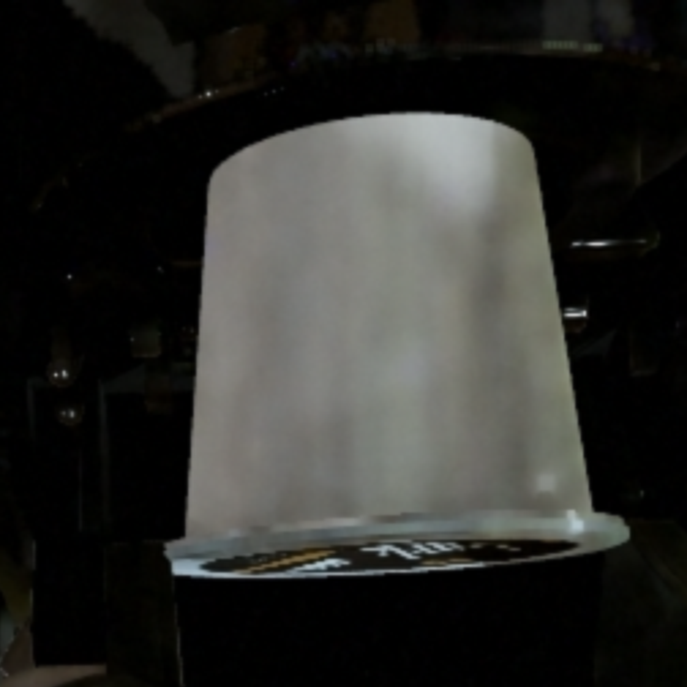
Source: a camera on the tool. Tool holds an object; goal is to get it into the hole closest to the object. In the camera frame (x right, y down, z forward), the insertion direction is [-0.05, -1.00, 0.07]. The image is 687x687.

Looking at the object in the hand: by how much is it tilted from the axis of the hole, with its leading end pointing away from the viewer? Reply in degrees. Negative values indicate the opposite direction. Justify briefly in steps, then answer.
If it were straight, the object would be seen about 69° from end-on
It's seen about 72° from end-on
Its back end leans 72 - 69 = 3° away from the viewer, so its leading end points toward the viewer
So: -3
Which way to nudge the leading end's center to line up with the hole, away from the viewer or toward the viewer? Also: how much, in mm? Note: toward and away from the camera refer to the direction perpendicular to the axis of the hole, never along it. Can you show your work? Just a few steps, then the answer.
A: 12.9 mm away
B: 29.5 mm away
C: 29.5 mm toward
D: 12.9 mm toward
Leading end at x=368, y=175, hole at x=386, y=226
Gap along the axis ≈ 4.3 mm
Pushed straight in, it lands at x=365, y=138
Its miss has a component of 90.0 px toward the viewer
Scale that way ≈ 3.05 px/mm
Offset = 90.0 / 3.05 = 29.5 mm
So: B
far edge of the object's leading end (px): x=372, y=223
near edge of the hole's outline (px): x=383, y=157
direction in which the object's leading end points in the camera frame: [-0.05, -1.00, 0.02]
